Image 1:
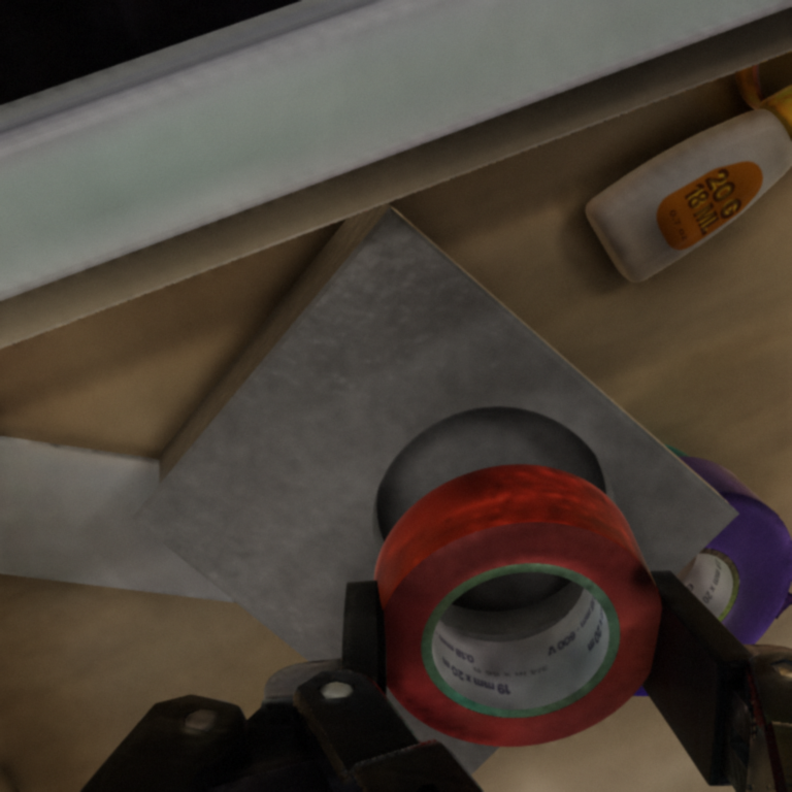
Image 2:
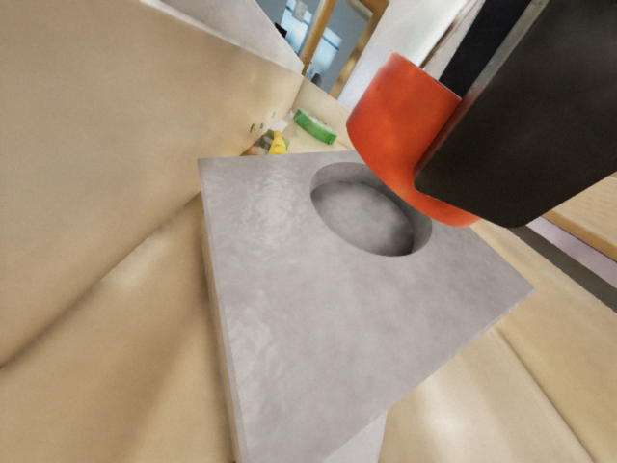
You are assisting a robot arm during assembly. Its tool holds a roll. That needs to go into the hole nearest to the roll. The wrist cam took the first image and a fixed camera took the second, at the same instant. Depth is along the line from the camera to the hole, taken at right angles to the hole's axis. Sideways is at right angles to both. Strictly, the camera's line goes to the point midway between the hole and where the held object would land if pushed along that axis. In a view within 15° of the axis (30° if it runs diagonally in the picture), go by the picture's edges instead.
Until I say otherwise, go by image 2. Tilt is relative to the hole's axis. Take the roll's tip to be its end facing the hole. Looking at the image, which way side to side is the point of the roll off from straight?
Left
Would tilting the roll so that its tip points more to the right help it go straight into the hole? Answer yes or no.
yes
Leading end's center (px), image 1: (505, 577)
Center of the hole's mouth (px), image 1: (493, 523)
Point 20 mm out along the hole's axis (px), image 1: (498, 559)
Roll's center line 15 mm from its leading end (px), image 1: (518, 626)
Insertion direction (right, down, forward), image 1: [0.06, -0.20, 0.98]
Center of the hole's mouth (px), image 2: (371, 199)
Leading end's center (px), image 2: (408, 165)
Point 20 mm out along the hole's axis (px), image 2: (398, 156)
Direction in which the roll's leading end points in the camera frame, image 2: [-0.42, 0.55, 0.73]
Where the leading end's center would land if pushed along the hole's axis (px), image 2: (382, 202)
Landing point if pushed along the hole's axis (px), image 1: (499, 544)
